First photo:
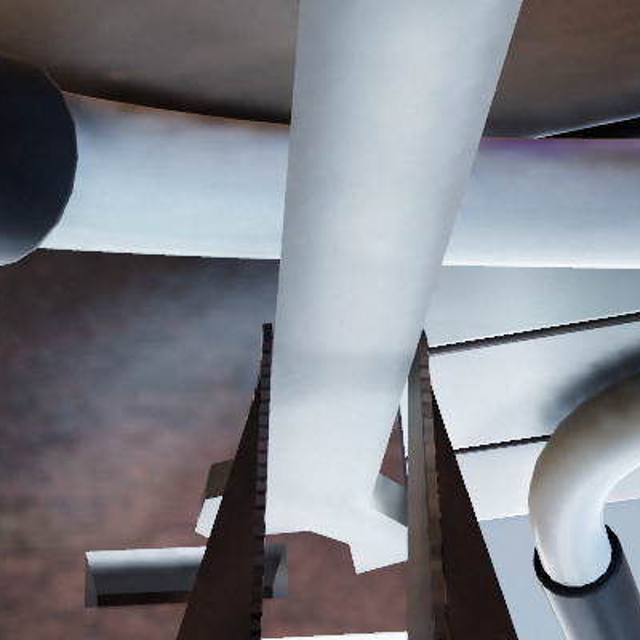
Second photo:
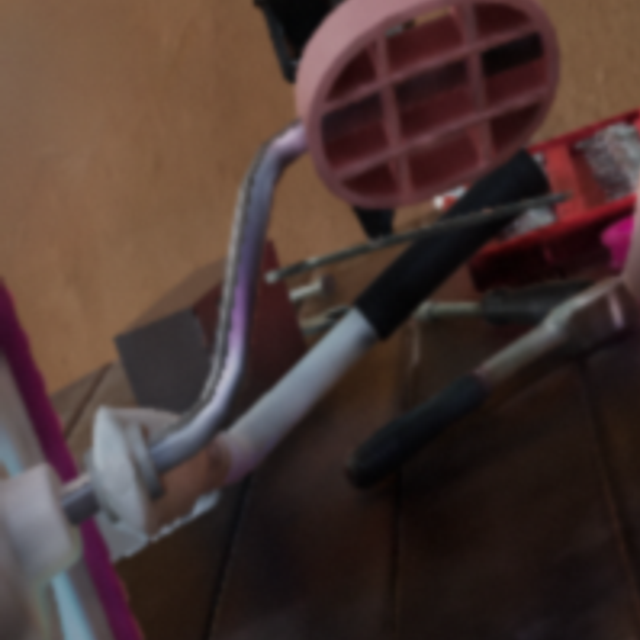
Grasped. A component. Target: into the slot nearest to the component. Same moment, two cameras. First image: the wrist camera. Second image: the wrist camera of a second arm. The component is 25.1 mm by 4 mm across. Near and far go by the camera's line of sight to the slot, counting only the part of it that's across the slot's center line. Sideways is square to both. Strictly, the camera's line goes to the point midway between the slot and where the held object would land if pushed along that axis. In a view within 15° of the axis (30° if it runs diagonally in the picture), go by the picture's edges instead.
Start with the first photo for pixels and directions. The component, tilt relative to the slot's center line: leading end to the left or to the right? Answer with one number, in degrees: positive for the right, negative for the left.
1
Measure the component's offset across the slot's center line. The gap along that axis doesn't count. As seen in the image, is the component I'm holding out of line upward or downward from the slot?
downward
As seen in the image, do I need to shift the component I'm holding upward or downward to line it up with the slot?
upward
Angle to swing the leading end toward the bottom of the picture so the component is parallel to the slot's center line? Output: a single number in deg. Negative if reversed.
-3
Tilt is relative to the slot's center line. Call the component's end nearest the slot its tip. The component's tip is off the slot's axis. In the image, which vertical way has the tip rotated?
Down
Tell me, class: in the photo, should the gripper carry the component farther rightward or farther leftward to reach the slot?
It should carry it farther leftward.
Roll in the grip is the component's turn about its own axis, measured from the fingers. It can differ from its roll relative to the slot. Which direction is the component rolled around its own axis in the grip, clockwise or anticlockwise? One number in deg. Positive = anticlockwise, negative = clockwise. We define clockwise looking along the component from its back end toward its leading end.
-6
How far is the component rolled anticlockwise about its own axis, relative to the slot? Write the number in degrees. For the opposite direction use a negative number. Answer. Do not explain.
-11
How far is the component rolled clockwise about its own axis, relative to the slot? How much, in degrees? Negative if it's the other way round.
11
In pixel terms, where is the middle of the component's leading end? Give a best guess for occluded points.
(302, 549)
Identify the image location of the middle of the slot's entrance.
(187, 574)
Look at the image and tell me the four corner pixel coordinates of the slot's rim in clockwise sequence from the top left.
(85, 551), (285, 543), (288, 597), (84, 607)
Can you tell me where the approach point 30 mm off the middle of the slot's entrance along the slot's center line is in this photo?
(188, 520)
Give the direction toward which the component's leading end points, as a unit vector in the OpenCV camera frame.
[-0.08, 0.54, 0.83]
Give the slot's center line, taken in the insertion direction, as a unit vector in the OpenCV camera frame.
[-0.10, 0.50, 0.86]
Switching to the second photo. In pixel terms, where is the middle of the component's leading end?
(272, 275)
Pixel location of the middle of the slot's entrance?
(232, 296)
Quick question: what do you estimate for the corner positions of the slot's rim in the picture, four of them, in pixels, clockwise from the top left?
(215, 300), (243, 276), (248, 292), (221, 316)
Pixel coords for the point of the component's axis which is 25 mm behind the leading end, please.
(318, 261)
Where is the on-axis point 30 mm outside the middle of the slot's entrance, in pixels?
(283, 276)
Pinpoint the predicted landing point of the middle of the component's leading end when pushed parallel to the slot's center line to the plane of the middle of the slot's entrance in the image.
(215, 297)
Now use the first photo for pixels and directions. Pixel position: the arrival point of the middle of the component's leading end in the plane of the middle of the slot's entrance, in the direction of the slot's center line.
(282, 605)
